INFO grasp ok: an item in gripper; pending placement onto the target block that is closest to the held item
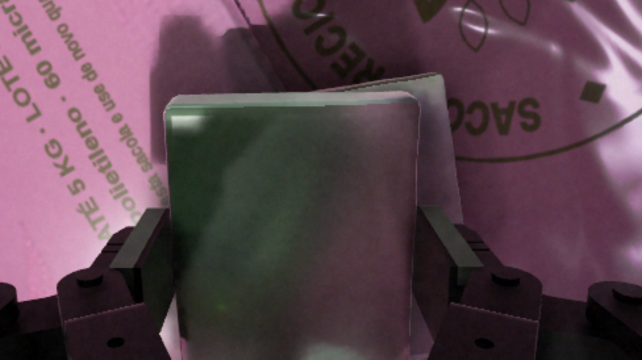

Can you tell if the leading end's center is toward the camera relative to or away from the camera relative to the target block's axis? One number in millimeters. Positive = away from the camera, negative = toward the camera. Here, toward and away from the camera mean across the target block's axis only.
-9.5

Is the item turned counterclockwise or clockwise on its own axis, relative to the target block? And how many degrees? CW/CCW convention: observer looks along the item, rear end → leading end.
Clockwise, 8.1 degrees

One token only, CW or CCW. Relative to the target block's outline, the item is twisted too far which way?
CW

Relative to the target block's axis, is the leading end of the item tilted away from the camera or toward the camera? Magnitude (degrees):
Toward, 9.1 degrees

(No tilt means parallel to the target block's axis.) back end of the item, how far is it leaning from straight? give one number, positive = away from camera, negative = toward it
+9.1°
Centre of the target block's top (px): (364, 230)
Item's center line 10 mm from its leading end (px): (292, 239)
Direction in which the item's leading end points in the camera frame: [0.05, -0.25, 0.97]
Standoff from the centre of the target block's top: 8.0 mm
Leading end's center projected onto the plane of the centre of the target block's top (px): (291, 215)
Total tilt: 9.4 degrees
